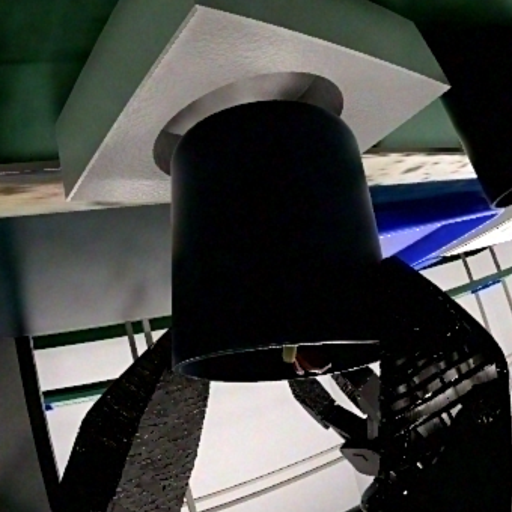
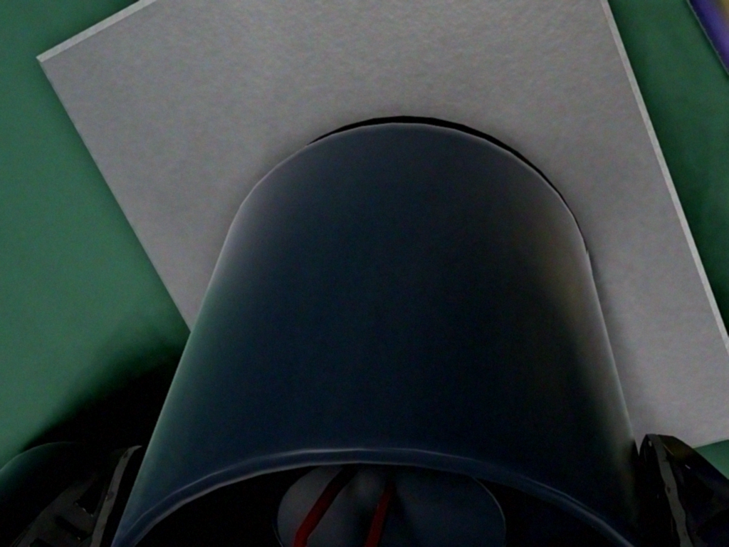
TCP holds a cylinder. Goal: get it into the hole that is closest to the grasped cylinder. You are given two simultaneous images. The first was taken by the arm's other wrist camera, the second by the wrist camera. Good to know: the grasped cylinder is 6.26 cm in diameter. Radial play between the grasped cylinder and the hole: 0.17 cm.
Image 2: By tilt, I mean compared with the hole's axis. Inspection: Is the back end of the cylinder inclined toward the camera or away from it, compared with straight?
The back end is inclined 10° away from the camera.
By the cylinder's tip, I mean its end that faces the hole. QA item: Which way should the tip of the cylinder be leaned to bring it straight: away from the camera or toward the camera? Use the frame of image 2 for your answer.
The tip should be leaned 10° away from the camera.
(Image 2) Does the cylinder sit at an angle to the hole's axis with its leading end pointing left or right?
Left
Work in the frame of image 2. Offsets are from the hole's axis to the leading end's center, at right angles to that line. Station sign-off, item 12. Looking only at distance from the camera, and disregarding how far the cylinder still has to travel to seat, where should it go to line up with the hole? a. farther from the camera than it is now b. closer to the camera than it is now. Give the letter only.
a
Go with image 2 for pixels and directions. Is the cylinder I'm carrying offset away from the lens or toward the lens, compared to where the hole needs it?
It's offset toward the lens.
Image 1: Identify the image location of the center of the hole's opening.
(250, 134)
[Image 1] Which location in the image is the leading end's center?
(264, 158)
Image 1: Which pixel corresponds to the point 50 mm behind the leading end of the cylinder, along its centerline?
(280, 302)
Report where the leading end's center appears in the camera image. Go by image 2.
(403, 281)
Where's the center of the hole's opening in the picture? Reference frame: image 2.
(408, 293)
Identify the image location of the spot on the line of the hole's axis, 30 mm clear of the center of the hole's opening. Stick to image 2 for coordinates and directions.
(380, 371)
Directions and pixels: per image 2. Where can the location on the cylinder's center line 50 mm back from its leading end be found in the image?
(390, 510)
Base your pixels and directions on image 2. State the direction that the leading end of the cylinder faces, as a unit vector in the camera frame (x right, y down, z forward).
[0.07, -0.58, 0.81]
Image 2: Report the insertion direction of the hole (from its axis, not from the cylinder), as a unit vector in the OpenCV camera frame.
[0.19, -0.38, 0.90]
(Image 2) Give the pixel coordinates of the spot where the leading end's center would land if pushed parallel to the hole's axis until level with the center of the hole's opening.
(409, 265)
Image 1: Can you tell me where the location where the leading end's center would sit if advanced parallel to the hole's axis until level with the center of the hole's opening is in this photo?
(258, 139)
